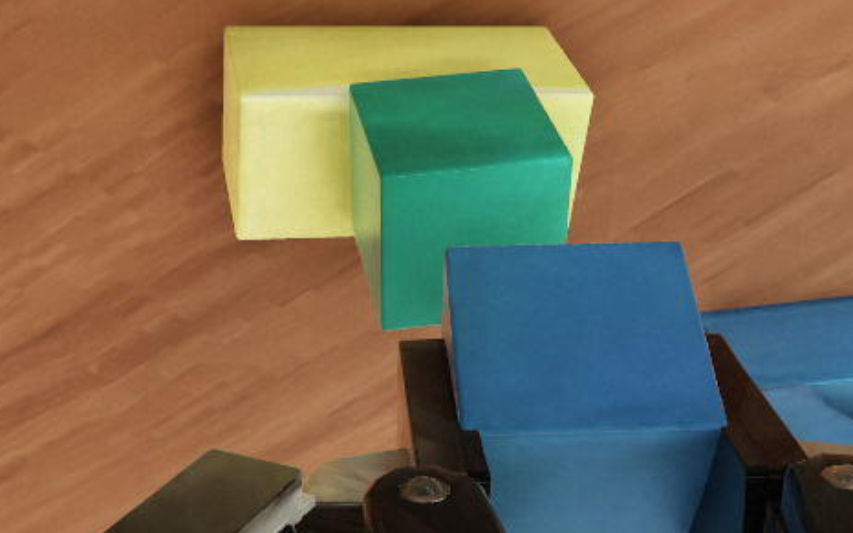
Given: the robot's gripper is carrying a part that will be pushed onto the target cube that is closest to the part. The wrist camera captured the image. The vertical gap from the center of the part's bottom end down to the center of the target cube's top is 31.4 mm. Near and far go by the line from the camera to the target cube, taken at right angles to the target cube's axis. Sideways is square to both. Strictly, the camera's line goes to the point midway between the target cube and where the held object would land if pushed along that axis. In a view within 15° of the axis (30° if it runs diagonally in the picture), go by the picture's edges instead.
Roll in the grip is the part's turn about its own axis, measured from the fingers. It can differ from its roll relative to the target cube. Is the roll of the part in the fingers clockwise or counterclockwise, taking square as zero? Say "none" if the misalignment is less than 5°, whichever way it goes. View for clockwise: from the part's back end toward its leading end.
none
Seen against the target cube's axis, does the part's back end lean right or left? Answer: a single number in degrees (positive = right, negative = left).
-12
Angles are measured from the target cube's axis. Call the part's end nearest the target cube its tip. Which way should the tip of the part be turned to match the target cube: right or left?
Left
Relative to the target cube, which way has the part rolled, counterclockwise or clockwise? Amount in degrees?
Counterclockwise, 1°
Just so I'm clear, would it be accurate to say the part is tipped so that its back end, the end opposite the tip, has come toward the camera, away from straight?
No
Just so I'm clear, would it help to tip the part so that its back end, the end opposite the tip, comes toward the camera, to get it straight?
Yes
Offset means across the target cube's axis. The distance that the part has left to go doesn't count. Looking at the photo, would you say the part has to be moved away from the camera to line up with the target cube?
Yes
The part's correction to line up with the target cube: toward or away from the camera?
Away
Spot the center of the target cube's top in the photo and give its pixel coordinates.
[475, 248]
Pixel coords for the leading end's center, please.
[551, 323]
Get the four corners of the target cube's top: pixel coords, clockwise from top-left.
[379, 176], [576, 155], [562, 313], [381, 334]
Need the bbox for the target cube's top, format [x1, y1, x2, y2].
[379, 155, 576, 334]
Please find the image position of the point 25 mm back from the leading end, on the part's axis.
[577, 482]
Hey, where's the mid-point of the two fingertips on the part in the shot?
[554, 405]
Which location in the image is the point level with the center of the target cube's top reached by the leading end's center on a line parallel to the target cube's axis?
[492, 196]
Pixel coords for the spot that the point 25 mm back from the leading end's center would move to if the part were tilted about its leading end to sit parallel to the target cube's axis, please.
[612, 452]
